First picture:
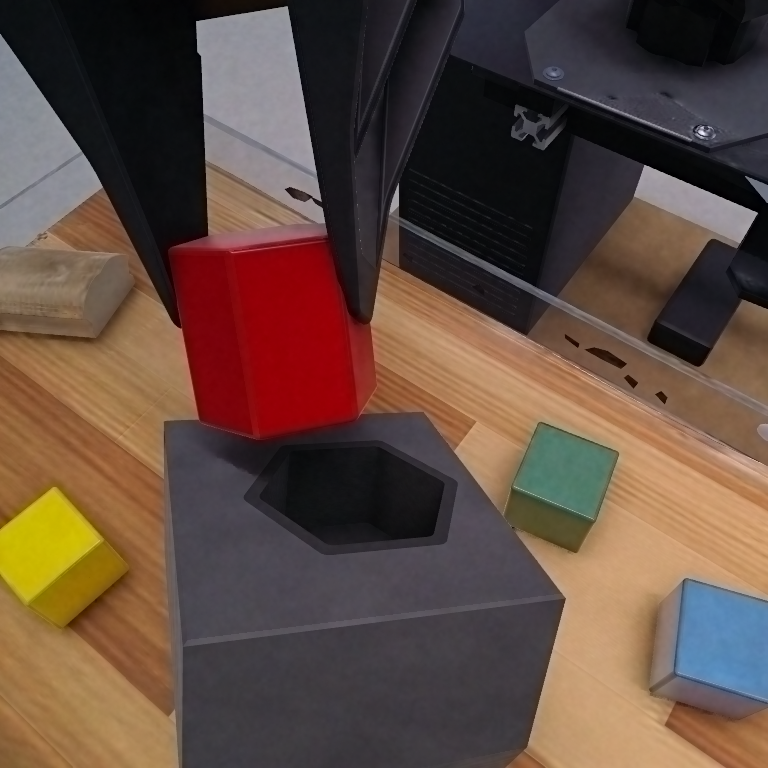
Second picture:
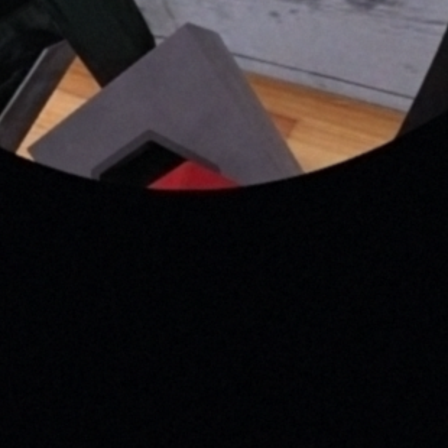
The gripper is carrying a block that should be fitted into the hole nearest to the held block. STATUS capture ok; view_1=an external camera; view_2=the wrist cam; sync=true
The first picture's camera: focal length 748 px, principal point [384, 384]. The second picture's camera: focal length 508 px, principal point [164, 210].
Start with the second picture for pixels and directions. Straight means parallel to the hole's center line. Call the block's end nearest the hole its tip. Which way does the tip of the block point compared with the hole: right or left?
Left
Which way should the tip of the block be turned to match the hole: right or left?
Right
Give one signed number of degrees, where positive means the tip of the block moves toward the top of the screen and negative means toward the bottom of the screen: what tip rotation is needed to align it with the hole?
-2
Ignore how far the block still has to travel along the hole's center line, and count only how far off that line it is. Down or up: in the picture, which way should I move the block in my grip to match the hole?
up
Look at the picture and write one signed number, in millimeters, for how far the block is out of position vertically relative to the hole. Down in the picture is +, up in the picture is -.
+1.4 mm
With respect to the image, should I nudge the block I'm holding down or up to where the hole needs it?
up
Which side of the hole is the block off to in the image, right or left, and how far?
Right, 18.2 mm
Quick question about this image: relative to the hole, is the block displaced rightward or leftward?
It's displaced rightward.
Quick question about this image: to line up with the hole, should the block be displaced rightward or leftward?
It should be displaced leftward.
